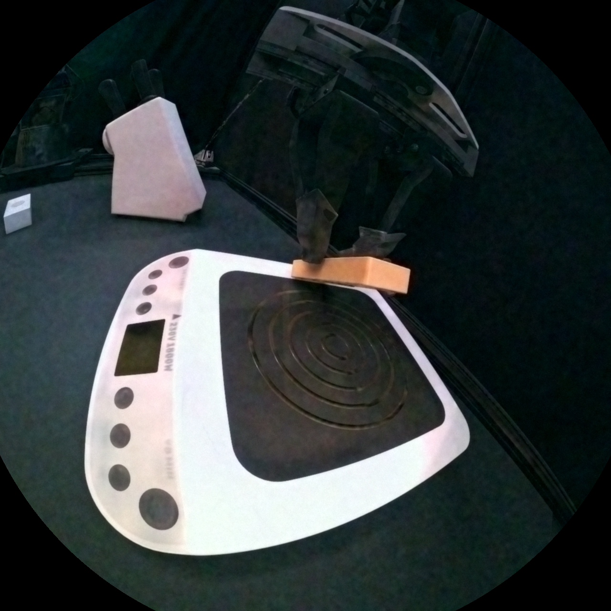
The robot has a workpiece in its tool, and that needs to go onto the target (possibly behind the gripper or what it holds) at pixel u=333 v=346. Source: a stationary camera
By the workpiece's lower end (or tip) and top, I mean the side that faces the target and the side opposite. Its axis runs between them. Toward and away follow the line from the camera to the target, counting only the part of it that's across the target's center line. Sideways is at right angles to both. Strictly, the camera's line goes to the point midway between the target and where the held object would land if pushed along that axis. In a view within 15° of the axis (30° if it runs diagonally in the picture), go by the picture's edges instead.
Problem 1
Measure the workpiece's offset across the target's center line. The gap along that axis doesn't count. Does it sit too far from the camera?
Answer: Yes.
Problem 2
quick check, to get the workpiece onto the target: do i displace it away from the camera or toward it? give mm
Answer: toward the camera, 20.6 mm
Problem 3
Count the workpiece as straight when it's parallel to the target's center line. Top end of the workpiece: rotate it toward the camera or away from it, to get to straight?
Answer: Toward
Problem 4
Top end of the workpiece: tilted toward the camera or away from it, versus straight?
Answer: Away
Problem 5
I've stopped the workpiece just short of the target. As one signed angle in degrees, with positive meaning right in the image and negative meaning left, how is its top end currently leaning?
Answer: -21°
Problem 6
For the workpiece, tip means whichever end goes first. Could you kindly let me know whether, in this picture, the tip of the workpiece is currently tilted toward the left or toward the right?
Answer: The tip is tilted toward the right.
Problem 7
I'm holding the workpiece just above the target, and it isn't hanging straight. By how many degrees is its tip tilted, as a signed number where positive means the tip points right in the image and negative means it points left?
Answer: 21°
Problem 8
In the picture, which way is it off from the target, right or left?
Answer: left
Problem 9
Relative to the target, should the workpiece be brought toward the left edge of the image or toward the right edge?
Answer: It should be brought toward the right edge.
